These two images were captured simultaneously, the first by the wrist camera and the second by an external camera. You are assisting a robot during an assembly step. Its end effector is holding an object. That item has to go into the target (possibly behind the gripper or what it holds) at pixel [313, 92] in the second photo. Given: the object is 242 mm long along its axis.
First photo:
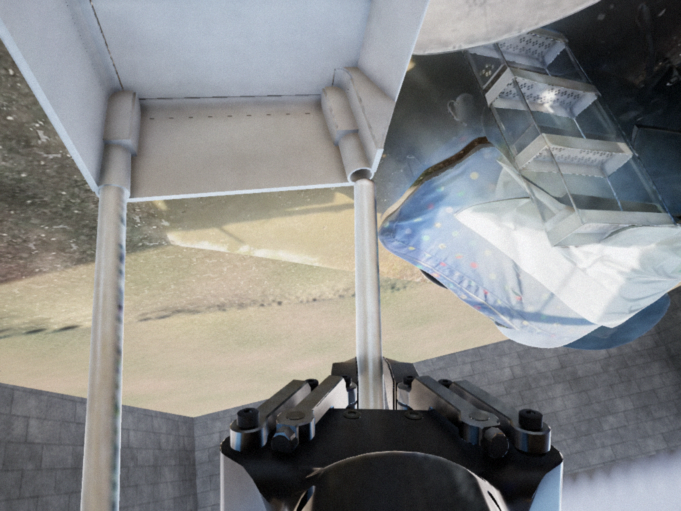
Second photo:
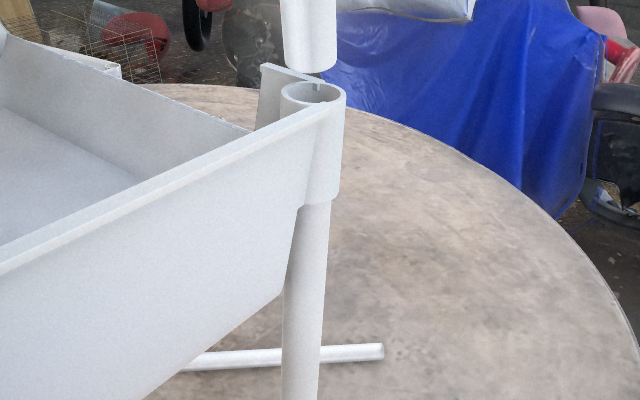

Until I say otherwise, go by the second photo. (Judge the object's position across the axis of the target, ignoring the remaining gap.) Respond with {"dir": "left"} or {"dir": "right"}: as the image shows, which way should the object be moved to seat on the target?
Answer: {"dir": "right"}
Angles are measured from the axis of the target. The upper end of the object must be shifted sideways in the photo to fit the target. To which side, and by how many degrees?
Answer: Right, 5°
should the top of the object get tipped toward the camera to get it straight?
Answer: no
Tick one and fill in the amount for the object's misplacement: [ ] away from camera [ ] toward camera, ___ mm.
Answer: Away from camera, 1.4 mm
